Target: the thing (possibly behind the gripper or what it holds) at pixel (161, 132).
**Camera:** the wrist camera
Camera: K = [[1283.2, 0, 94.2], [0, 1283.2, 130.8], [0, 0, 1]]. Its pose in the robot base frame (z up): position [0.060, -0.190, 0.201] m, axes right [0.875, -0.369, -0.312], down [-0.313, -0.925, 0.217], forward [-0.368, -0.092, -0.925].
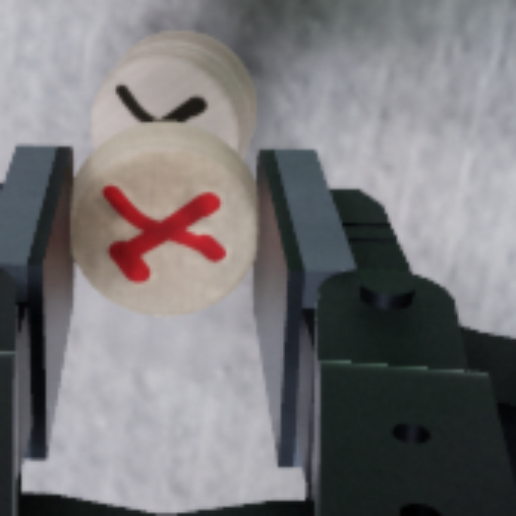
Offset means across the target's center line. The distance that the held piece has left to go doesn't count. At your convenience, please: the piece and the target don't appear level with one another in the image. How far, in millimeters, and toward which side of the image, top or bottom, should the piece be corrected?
Toward the top, 2.8 mm
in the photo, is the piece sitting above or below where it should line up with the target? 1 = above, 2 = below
2
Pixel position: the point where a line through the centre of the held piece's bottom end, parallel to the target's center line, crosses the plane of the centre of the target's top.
[211, 154]
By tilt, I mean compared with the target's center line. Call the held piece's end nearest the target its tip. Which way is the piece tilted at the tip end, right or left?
Left
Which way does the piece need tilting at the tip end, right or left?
Right
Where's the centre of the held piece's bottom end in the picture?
[164, 202]
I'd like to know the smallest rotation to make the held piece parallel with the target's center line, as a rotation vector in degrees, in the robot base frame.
[-14, -10, 0]
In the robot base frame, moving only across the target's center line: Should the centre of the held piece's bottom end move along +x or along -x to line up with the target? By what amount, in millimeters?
5.9 mm -x
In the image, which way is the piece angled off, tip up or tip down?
Tip up
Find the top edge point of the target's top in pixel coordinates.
[162, 54]
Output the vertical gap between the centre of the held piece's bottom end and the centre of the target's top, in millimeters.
26.5
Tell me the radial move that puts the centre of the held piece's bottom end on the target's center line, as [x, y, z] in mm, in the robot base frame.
[-5.9, 5.5, 0.0]
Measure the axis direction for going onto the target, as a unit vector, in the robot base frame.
[0.00, 0.00, -1.00]
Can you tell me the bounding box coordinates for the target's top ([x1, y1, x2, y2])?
[88, 55, 238, 207]
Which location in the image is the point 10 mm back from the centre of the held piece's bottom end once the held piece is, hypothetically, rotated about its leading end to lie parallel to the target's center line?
[142, 224]
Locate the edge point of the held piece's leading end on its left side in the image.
[73, 203]
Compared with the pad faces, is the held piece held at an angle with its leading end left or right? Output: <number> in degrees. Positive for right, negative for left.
0
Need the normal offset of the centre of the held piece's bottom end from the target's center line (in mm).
8.1
